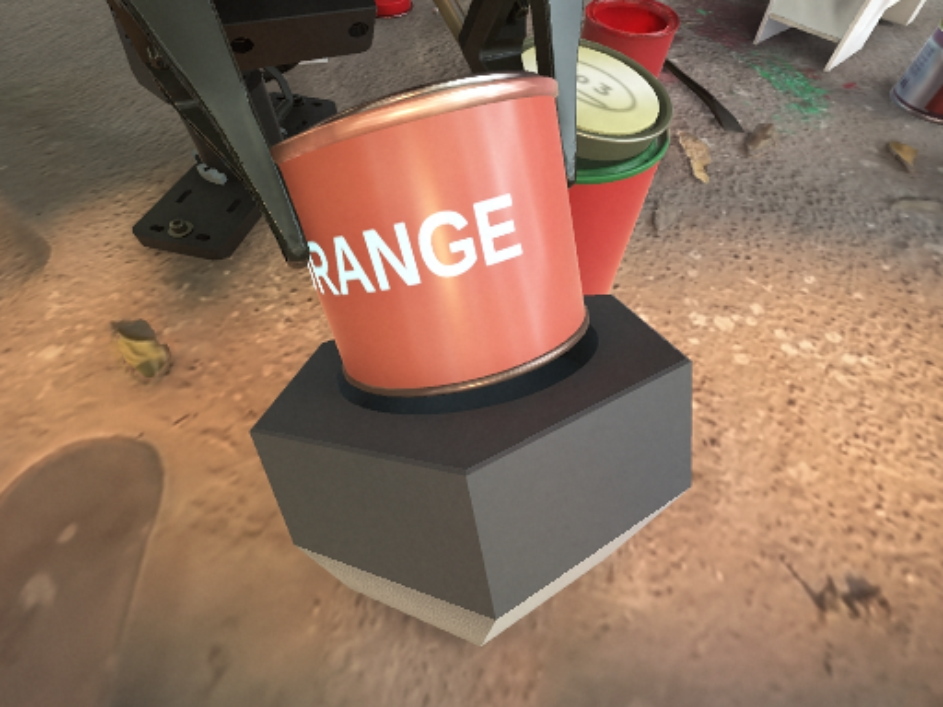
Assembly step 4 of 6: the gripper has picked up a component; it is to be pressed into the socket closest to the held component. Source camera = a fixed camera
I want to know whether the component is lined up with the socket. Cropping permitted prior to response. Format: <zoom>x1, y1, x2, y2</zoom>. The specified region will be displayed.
<zoom>200, 20, 710, 530</zoom>
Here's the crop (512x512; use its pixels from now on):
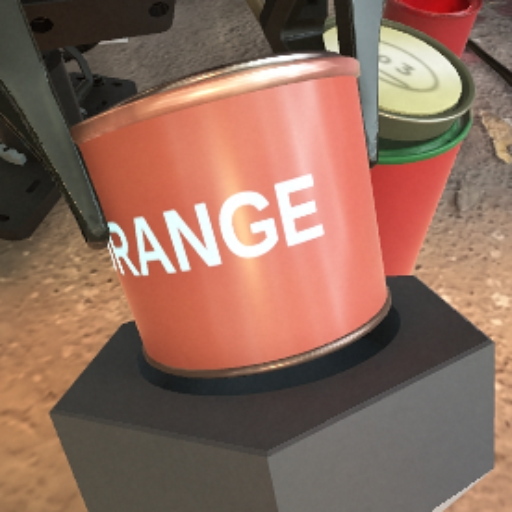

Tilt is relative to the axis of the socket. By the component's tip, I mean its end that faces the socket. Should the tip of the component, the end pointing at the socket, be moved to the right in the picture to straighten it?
No
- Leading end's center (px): (265, 317)
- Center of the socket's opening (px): (266, 329)
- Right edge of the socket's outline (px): (394, 305)
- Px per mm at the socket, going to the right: 3.1
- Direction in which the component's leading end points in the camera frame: [0.22, 0.90, 0.38]
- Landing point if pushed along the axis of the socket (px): (267, 329)
